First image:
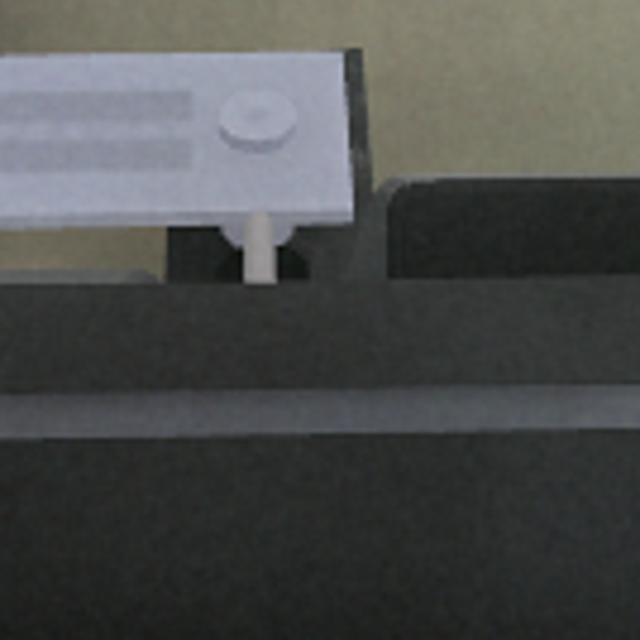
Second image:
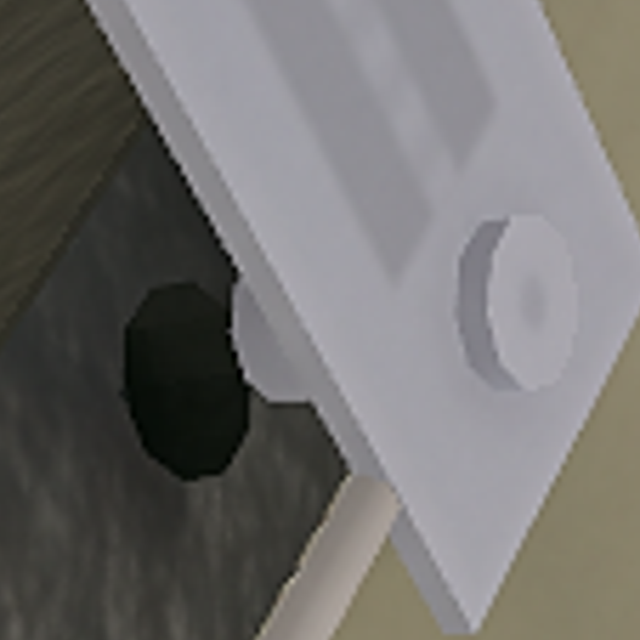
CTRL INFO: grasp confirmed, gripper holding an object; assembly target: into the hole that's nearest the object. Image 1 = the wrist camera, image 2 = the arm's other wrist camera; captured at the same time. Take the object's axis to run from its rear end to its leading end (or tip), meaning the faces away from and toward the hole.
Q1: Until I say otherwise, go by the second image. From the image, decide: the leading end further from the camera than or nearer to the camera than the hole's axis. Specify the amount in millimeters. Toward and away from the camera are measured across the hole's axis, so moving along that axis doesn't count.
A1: 2 mm further

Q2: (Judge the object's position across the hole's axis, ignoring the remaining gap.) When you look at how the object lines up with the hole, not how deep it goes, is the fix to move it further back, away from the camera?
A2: No

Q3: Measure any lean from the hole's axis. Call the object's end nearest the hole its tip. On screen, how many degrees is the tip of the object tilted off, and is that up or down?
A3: 4.1°, up

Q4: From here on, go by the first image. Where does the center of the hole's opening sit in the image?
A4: (261, 276)

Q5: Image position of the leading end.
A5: (258, 225)

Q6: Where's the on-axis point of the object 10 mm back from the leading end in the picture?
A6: (257, 132)

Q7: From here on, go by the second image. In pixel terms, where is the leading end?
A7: (276, 325)

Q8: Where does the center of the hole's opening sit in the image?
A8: (188, 381)

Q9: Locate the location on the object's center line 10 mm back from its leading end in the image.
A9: (490, 306)

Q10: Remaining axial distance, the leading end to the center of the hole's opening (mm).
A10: 3 mm

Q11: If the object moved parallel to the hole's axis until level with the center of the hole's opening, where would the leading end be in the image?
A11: (217, 335)

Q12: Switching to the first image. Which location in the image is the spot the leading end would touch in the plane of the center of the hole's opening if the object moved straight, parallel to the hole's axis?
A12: (261, 253)
